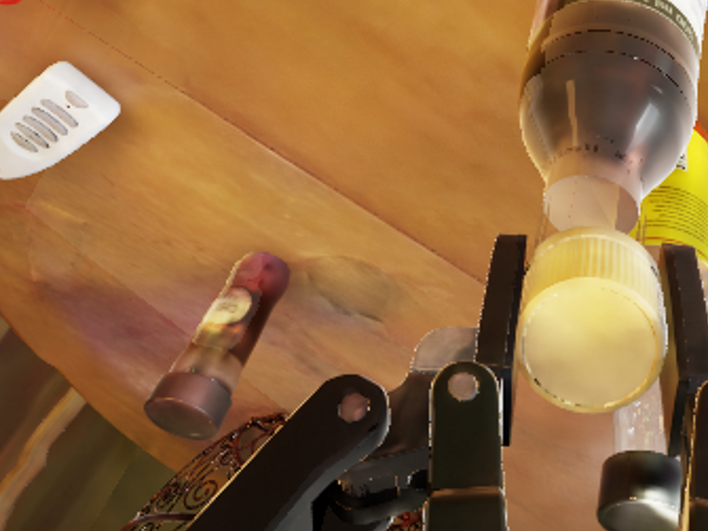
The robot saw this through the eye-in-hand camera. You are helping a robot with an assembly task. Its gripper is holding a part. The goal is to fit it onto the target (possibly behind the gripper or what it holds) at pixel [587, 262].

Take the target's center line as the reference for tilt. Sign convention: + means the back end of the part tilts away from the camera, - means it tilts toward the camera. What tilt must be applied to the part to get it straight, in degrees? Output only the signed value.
+21

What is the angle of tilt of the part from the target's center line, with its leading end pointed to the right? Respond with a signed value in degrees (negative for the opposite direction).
-4

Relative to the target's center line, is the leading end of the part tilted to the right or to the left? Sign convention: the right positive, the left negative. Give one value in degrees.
-4
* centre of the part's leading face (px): (590, 291)
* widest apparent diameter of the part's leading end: 142 px
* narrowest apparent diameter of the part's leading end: 129 px
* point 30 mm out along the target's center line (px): (570, 382)
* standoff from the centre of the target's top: 8.2 mm
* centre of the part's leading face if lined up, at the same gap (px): (583, 291)
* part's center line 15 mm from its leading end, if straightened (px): (583, 351)
